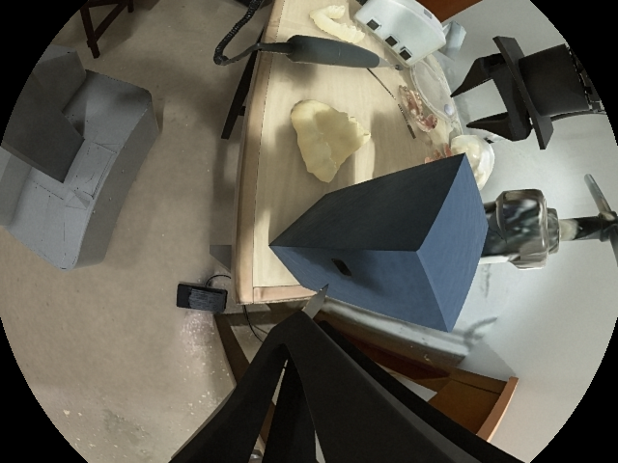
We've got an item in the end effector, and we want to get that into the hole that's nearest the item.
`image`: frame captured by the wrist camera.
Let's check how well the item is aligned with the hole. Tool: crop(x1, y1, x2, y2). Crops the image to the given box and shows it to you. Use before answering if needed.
crop(250, 210, 350, 310)
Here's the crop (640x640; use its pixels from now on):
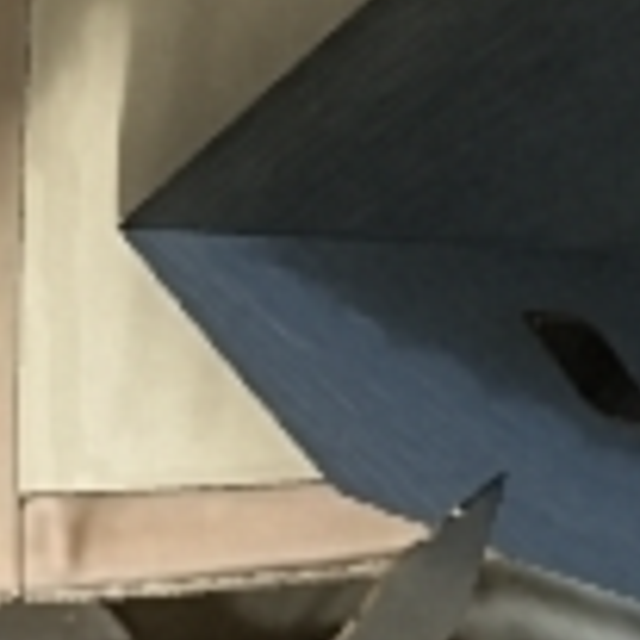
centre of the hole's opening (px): [593, 372]
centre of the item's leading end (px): [504, 475]
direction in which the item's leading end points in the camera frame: [0.57, -0.68, 0.45]
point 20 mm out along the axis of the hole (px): [362, 631]
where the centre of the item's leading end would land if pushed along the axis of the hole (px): [569, 400]
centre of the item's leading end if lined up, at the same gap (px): [524, 451]
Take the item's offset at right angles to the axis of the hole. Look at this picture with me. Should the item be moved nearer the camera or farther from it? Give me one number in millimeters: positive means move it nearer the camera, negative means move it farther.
+5.8 mm
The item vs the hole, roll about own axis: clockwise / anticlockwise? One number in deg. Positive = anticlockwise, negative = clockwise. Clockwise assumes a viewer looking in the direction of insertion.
-2
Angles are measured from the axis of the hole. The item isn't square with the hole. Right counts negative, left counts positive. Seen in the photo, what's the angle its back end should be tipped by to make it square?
6°
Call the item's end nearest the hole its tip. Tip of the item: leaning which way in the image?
Left
